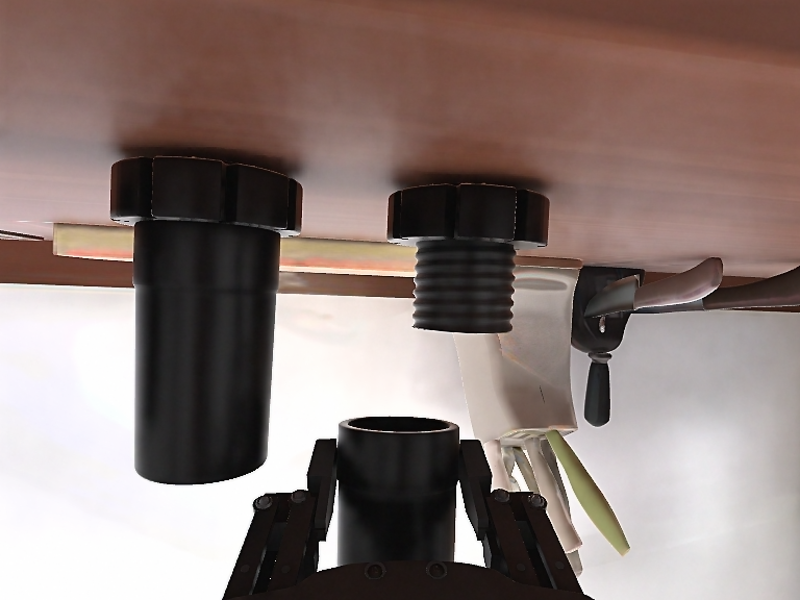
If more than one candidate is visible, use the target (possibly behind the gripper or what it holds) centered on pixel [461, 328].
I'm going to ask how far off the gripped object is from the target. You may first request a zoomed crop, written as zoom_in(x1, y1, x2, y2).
zoom_in(120, 180, 540, 600)
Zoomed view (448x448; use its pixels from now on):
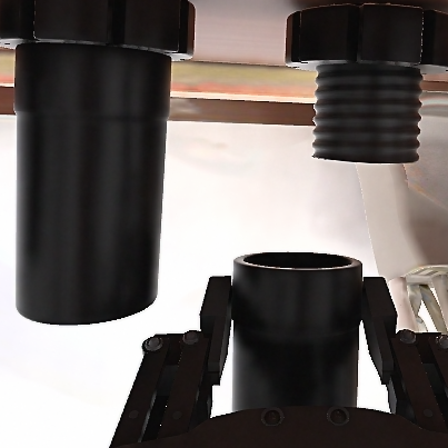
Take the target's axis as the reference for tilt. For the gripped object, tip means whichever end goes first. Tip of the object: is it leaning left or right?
Left.
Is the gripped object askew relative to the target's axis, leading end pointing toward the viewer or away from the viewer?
Away
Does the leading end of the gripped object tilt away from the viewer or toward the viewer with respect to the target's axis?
Away
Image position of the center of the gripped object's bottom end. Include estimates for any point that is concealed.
(297, 259)
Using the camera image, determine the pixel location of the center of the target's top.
(364, 158)
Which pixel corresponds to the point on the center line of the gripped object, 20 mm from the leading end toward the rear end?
(296, 321)
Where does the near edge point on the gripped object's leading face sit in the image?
(292, 270)
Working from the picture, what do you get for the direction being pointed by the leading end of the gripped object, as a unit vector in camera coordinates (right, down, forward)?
[0.02, -0.99, 0.10]
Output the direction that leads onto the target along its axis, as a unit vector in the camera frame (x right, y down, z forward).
[0.04, -1.00, -0.03]
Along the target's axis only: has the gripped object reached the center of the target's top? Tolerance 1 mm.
No
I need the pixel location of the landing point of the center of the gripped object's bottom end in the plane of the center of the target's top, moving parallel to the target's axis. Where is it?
(302, 155)
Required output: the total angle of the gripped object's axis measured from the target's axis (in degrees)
8 degrees
